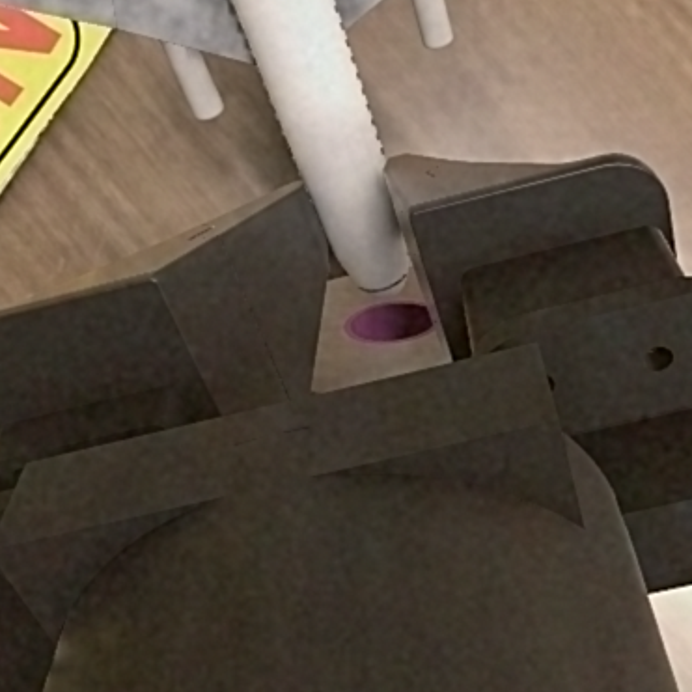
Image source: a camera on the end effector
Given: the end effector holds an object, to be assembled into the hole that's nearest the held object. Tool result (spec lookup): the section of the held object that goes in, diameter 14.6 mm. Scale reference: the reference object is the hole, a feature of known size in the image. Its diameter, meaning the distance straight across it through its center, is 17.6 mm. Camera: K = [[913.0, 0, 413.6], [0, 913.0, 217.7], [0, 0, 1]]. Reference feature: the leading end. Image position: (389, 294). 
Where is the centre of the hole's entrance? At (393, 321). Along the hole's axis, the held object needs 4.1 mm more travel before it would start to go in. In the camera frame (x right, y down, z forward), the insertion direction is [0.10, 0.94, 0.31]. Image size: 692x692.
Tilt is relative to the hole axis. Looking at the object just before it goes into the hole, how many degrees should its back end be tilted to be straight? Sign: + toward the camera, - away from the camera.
-18°
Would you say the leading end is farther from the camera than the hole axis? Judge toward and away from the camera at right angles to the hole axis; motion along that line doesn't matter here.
yes
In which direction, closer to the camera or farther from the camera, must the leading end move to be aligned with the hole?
closer
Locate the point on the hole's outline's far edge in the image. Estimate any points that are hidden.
(391, 303)
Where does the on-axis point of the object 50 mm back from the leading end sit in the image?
(311, 85)
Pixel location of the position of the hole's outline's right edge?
(437, 316)
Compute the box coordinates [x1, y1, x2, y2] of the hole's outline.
[350, 303, 437, 340]
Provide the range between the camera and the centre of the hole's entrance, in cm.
18.6 cm
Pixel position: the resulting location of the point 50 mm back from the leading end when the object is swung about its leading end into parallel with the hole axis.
(360, 50)
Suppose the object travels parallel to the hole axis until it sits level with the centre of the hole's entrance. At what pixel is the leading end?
(391, 312)
